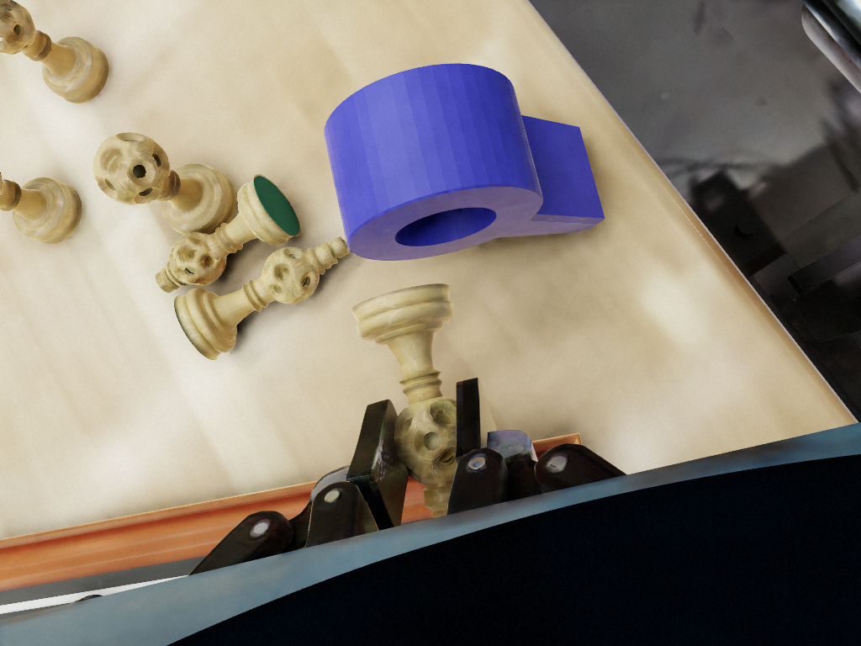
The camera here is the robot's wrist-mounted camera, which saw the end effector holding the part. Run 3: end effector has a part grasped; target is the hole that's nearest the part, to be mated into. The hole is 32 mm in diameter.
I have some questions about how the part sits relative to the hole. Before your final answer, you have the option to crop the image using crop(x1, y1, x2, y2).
crop(200, 110, 680, 590)
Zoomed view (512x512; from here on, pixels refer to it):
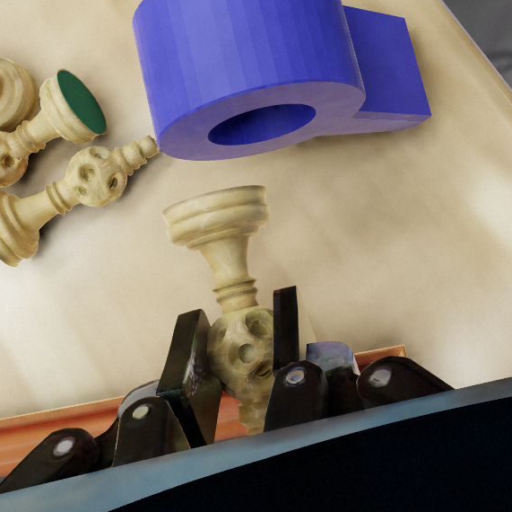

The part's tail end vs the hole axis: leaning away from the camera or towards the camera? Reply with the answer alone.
away

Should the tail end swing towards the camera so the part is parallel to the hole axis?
yes

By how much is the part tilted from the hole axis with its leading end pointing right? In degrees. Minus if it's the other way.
-1

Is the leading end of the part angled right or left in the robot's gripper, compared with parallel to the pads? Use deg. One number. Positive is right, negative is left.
0

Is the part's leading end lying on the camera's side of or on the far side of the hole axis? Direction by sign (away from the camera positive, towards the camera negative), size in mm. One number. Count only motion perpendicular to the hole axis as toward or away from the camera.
+2.4

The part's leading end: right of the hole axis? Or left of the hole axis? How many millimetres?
left, 18.4 mm

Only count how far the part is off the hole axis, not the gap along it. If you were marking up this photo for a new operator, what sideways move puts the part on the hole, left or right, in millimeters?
Right, 18.4 mm

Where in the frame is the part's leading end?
(213, 201)

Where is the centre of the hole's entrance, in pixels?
(261, 125)

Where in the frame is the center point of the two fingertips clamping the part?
(246, 324)

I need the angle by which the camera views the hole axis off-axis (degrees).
73 degrees

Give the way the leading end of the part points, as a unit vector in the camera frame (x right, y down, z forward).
[-0.24, -0.96, 0.13]

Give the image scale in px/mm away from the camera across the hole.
1.0

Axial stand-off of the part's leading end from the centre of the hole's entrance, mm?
18.1 mm

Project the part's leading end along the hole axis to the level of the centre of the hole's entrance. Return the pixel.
(200, 142)
